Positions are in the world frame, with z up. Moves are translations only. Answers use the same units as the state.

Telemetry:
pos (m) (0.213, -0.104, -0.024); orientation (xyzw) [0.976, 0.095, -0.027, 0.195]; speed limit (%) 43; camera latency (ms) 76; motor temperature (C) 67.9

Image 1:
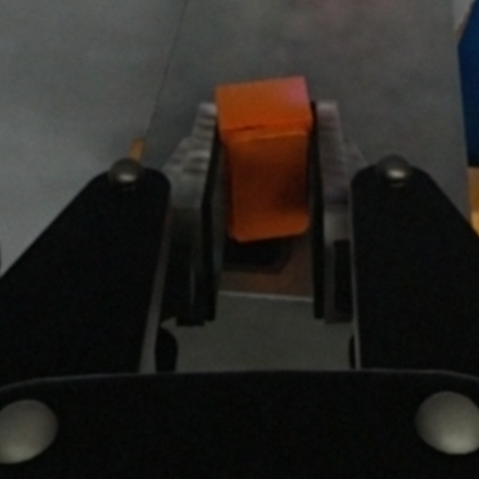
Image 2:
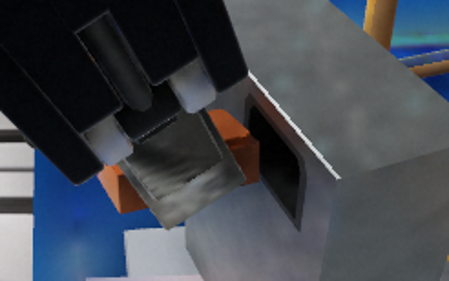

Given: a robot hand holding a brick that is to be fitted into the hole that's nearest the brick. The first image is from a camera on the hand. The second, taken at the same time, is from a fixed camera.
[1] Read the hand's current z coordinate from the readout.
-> -0.024
